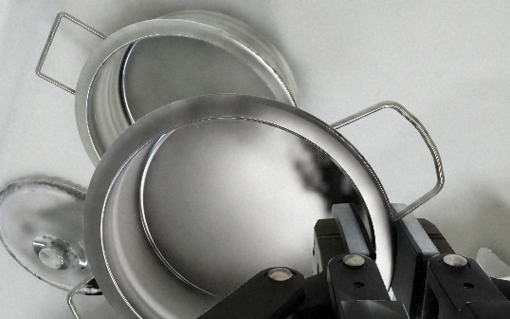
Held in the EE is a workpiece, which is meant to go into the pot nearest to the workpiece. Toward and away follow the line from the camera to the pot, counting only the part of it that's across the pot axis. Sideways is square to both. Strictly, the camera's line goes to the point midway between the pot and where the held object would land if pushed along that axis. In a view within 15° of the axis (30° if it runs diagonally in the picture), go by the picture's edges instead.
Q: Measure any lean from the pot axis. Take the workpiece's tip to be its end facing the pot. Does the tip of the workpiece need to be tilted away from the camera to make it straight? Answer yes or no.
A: no
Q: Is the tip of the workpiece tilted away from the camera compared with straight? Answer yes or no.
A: yes
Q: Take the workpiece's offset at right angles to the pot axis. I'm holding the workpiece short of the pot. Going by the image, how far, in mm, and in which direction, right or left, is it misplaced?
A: 34 mm, right
